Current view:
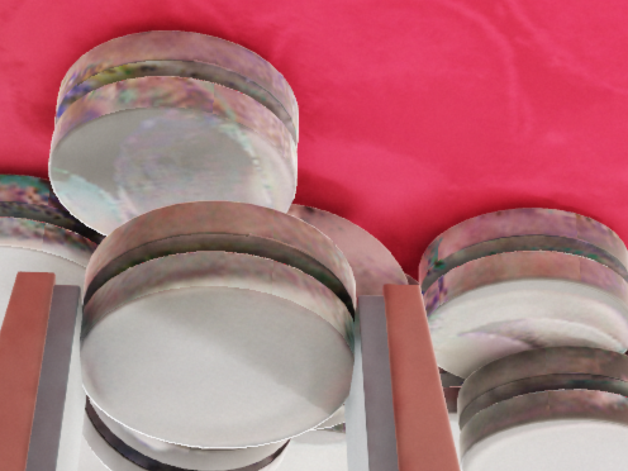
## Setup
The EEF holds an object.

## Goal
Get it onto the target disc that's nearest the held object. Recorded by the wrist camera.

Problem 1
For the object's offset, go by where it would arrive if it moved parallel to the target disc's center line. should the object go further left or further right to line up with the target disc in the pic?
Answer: further left
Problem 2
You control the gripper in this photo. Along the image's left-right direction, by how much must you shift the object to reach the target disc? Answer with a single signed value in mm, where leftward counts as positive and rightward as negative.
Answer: +7.1 mm
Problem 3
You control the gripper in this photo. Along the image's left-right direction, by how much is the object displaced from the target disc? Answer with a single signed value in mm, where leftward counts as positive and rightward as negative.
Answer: -7.1 mm
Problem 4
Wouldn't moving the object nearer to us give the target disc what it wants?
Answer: No
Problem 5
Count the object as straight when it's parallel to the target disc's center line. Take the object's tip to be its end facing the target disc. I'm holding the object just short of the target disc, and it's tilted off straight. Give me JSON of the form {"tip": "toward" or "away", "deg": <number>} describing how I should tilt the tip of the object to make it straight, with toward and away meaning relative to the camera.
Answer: {"tip": "toward", "deg": 7}
